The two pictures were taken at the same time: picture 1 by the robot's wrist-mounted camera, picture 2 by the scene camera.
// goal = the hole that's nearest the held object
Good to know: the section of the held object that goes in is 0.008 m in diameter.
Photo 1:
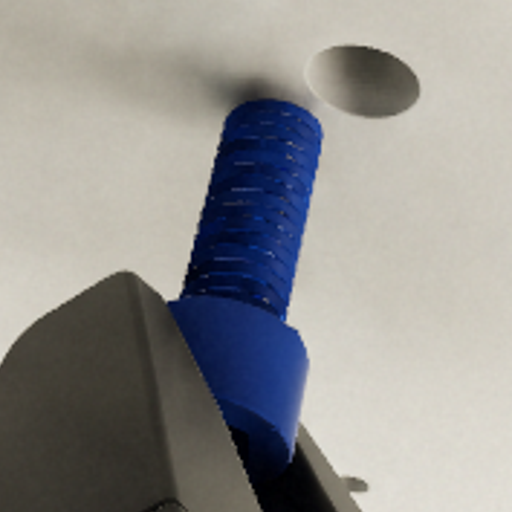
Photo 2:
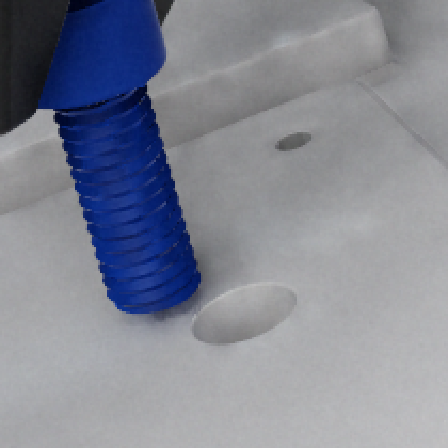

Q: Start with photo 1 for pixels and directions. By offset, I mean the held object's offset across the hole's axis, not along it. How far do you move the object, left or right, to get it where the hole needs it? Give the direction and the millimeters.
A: 6 mm right
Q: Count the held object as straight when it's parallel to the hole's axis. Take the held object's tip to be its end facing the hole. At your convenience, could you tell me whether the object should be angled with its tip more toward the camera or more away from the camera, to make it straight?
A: Toward
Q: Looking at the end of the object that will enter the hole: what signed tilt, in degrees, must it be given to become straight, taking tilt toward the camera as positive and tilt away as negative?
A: 4°
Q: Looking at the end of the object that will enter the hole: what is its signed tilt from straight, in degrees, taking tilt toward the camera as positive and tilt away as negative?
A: -4°
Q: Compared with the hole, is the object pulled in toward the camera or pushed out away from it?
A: Pushed out
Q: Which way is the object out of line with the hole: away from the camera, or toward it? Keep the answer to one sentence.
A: It is out of line away from the camera.
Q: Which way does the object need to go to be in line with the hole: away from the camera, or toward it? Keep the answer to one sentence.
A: It needs to go toward the camera.
